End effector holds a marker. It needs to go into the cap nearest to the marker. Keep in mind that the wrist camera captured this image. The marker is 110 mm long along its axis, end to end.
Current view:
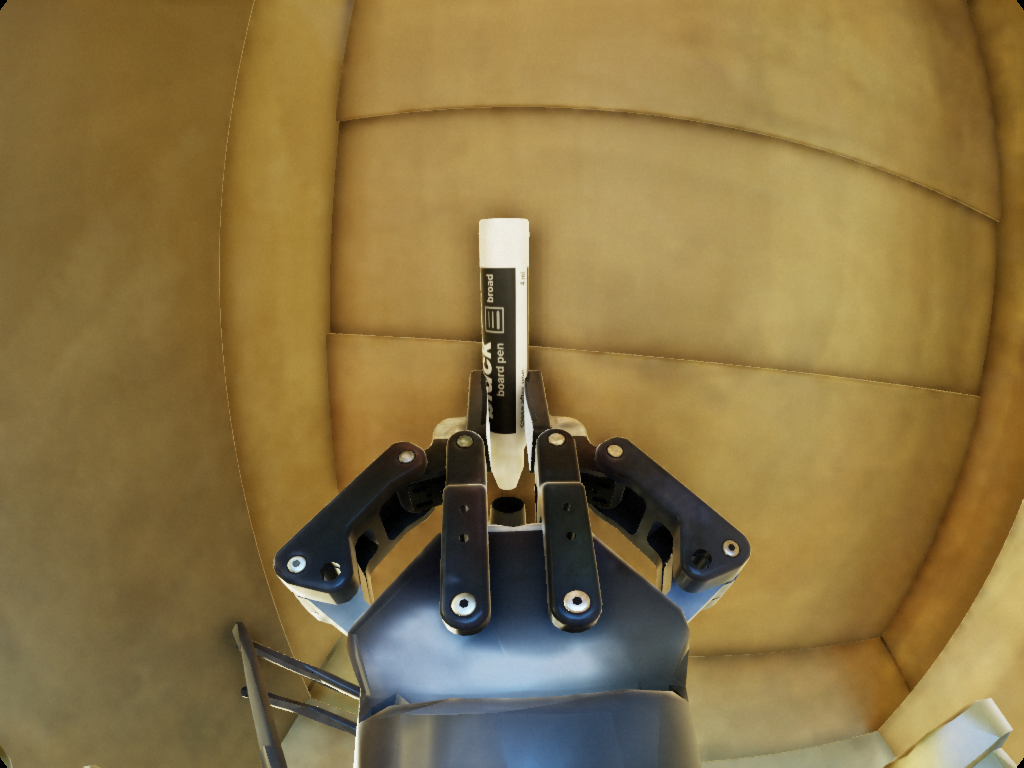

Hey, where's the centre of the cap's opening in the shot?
[507, 505]
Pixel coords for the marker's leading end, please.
[507, 485]
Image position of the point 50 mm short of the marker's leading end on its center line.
[505, 375]
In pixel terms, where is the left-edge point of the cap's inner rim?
[491, 504]
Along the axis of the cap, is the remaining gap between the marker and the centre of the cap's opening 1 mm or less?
No
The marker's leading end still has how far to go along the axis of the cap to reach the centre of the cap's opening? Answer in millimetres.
11.4 mm
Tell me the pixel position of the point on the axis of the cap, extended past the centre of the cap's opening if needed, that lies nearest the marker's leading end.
[507, 483]
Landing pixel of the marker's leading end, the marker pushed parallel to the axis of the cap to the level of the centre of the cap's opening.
[507, 507]
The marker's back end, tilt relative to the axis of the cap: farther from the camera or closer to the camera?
Closer
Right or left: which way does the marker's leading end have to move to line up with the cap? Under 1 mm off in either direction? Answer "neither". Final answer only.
neither
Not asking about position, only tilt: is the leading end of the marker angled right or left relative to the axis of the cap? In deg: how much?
Right, 1 deg
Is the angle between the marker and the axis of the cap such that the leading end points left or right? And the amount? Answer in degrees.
Right, 1 deg
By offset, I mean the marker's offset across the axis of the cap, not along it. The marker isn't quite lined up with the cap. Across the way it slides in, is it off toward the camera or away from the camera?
toward
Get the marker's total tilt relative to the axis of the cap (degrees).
3 deg
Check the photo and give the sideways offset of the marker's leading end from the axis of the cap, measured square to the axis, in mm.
2.1 mm
